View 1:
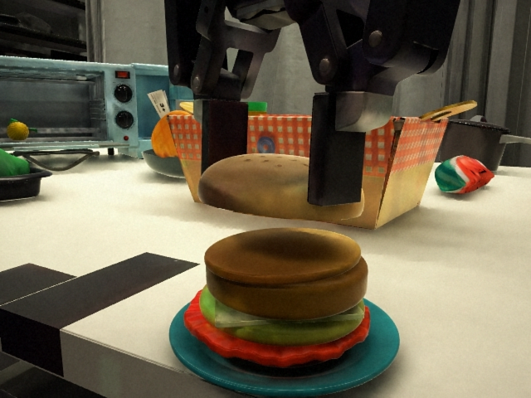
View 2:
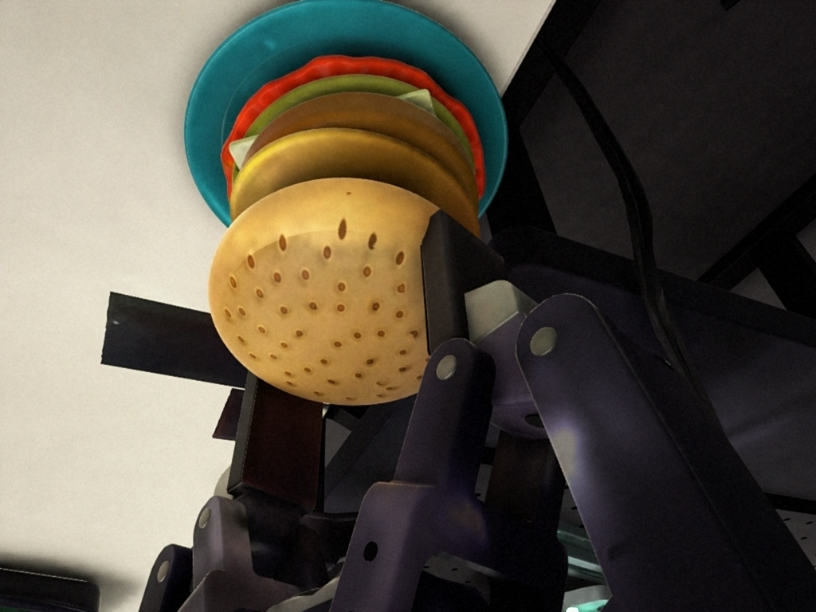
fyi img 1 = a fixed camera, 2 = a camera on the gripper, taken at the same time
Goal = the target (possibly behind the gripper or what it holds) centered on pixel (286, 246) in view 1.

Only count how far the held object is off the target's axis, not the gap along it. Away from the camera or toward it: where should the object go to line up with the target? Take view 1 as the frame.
Toward it

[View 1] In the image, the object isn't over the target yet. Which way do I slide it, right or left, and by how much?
Right, 3 mm

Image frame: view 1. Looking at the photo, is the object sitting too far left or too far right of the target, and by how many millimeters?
Too far left, 3 mm

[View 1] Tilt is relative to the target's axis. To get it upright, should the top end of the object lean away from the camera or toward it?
toward

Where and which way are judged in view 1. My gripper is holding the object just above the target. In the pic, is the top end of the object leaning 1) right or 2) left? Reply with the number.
1

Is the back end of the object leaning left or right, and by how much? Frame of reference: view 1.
Right, 5°

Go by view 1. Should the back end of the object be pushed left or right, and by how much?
Left, 5°
